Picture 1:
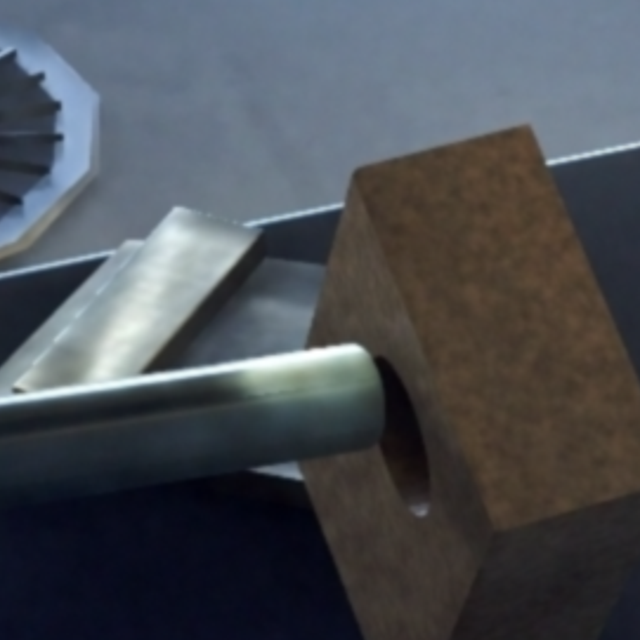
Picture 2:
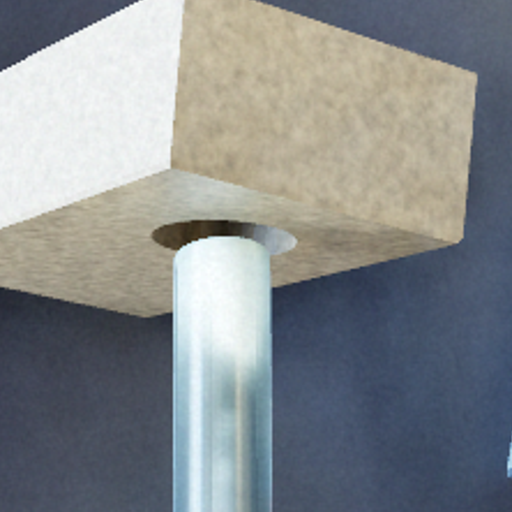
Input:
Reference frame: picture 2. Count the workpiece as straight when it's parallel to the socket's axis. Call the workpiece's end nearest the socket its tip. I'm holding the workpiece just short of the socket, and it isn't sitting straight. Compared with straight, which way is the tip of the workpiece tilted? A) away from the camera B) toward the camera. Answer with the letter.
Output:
A
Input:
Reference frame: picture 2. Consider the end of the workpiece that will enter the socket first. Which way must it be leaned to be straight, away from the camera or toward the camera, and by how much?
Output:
Toward the camera, 10°
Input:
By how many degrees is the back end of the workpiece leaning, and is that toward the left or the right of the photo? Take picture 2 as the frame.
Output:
5°, toward the right.
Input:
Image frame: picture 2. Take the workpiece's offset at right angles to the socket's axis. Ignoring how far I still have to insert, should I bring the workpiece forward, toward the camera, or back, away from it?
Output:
I should bring it back.
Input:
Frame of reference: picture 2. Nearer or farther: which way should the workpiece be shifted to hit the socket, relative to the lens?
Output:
Farther
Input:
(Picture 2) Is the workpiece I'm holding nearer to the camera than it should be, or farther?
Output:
It's nearer than it should be.
